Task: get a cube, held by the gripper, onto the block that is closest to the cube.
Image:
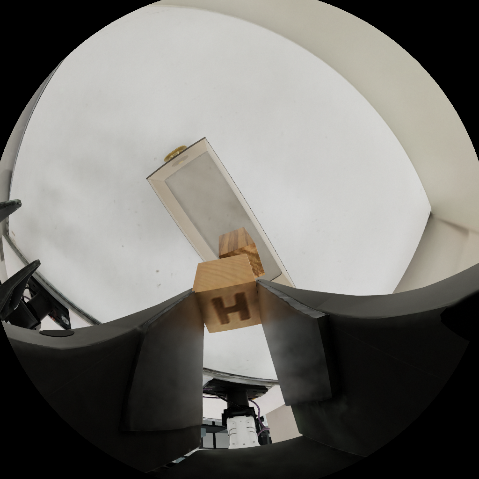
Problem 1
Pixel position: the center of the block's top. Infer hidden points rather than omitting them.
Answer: (242, 266)
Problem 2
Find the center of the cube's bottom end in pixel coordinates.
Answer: (227, 278)
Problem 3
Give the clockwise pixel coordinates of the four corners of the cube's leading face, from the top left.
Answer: (197, 262), (246, 252), (253, 291), (210, 300)
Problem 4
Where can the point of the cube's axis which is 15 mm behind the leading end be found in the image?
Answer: (228, 293)
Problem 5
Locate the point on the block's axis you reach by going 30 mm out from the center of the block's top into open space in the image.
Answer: (249, 286)
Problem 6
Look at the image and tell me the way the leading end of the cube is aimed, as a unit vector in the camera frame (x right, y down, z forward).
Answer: [-0.11, -0.34, 0.93]
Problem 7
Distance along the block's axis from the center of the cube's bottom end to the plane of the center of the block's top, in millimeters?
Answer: 26 mm
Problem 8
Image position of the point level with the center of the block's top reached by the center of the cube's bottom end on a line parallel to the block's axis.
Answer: (225, 262)
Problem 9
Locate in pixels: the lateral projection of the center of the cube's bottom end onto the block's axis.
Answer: (248, 282)
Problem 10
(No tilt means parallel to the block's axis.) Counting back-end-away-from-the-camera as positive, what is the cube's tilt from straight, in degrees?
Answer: 4 degrees
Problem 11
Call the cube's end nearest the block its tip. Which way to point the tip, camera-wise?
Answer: Away from the camera.
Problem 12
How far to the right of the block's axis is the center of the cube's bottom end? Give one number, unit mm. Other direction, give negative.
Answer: -13
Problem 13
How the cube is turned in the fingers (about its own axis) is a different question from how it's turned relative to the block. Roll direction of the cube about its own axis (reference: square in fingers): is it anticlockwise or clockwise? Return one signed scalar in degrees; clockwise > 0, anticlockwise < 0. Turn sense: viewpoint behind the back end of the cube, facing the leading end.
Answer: -6
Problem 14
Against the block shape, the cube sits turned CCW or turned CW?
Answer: CW
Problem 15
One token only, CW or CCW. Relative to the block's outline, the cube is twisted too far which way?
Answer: CW
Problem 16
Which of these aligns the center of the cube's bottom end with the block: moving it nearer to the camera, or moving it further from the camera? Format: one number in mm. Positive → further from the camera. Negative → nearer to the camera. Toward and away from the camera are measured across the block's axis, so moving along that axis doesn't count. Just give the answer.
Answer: 6
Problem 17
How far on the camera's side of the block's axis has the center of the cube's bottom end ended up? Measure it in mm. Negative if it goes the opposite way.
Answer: 6
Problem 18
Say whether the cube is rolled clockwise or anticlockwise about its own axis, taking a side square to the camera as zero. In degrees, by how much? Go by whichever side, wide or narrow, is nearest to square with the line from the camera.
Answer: 8° anticlockwise
